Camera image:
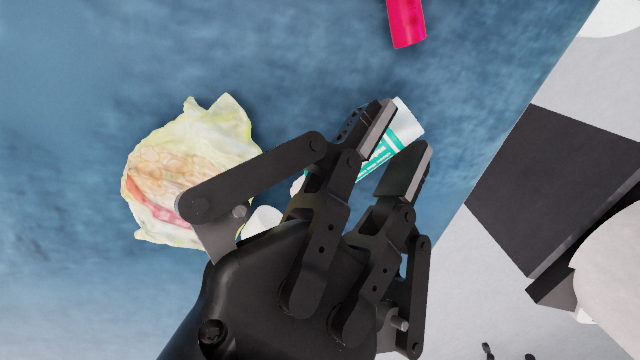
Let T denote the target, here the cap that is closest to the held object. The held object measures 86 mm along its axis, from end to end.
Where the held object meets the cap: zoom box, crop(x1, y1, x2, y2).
crop(230, 170, 330, 270)
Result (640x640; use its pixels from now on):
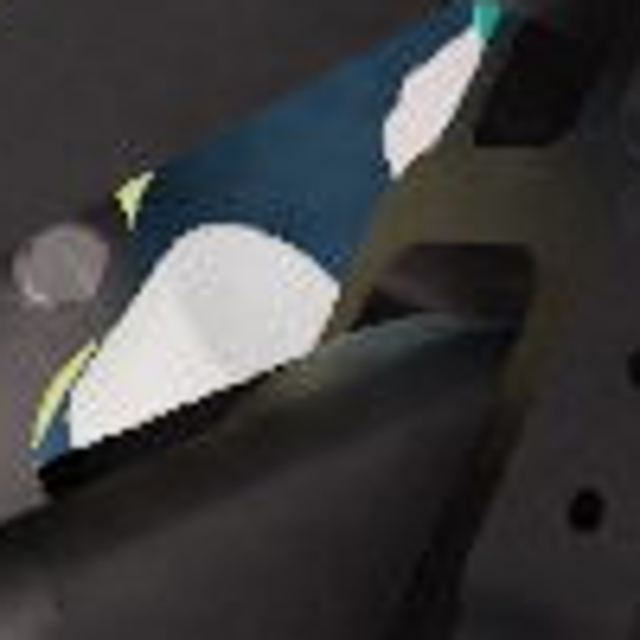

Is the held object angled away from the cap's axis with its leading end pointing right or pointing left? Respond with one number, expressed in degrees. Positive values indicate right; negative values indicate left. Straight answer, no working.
-12

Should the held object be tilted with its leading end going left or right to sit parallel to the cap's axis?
right

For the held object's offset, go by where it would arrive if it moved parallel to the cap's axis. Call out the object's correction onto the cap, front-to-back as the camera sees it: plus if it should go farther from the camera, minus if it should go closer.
+3.4 mm

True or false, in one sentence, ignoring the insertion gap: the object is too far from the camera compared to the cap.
False, it is not too far from the camera.

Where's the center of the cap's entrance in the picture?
[272, 310]

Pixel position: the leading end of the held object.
[446, 185]

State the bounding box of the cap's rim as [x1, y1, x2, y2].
[181, 235, 359, 390]

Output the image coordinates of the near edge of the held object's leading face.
[422, 219]

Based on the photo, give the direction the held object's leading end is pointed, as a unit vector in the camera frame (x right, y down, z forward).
[-0.75, 0.57, 0.33]

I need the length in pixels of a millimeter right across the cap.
8.9

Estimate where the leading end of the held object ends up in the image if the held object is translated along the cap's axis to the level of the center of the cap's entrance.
[305, 359]

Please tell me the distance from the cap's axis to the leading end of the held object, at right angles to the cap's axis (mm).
7.1
